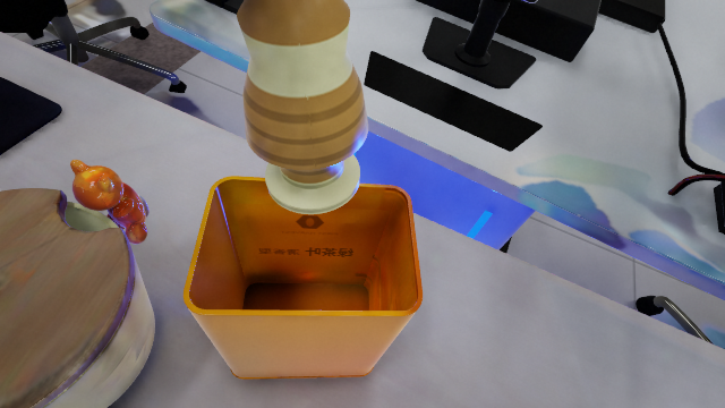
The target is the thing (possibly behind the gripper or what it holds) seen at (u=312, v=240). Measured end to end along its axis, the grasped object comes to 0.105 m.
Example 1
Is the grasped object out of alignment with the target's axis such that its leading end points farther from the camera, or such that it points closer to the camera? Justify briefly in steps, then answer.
If it were straight, the grasped object would be seen about 39° from end-on
It's seen about 43° from end-on
Its top leans 43 - 39 = 4° farther from the camera, so its leading end points closer to the camera
=> Closer
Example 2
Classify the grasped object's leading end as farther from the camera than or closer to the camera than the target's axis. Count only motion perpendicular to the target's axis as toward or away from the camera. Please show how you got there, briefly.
Leading end at (313, 177), target at (312, 240)
Gap along the axis ≈ 34.6 mm
Pushed straight in, it lands at (310, 231)
Its miss has a component of 8.8 px farther from the camera
Scale that way ≈ 2.2 px/mm
Offset = 8.8 / 2.2 = 4.0 mm
=> Farther
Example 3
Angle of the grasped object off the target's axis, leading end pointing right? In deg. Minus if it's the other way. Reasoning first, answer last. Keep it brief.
Leading end at (313, 177)
50 mm back along its center line: (295, 22)
If it were straight, that would be at (322, 31)
The difference has a component of 27.8 px left
At about 4.7 px/mm, that's 27.8 / 4.7 = 5.9 mm
Its top leans asin(5.9 / 50) = 7° that way, so its leading end points right
=> +7
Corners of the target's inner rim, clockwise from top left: (215, 178), (406, 188), (422, 311), (185, 309)
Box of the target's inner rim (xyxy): [185, 178, 422, 311]
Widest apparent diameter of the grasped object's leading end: 93 px
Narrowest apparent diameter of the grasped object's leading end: 68 px
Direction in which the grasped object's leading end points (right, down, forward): [-0.02, 0.62, 0.78]
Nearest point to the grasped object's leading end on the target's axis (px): (315, 187)
